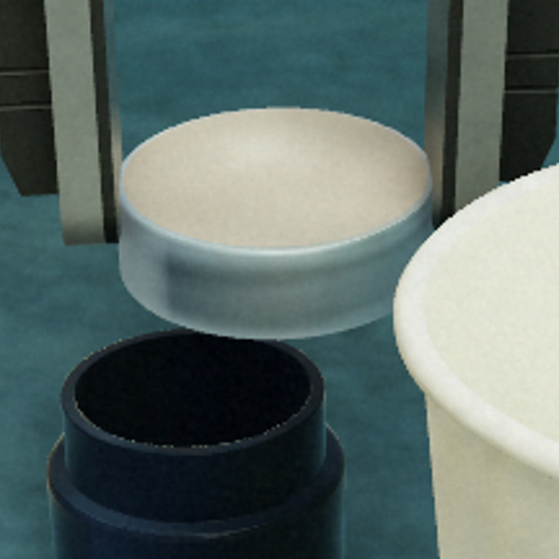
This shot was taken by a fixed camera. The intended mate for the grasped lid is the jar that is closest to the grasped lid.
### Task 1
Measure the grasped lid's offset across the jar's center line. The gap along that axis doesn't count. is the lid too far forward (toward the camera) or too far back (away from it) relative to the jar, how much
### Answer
too far forward, 3.0 mm

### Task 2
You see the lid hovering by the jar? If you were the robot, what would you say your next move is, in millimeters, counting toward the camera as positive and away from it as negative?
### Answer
-3.0 mm

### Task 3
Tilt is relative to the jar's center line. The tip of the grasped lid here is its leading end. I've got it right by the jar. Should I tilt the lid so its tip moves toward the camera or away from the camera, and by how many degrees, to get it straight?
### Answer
Tip toward the camera, 4°

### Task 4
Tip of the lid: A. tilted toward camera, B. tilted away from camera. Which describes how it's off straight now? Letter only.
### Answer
B

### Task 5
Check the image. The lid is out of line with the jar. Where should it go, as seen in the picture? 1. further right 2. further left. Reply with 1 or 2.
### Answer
2
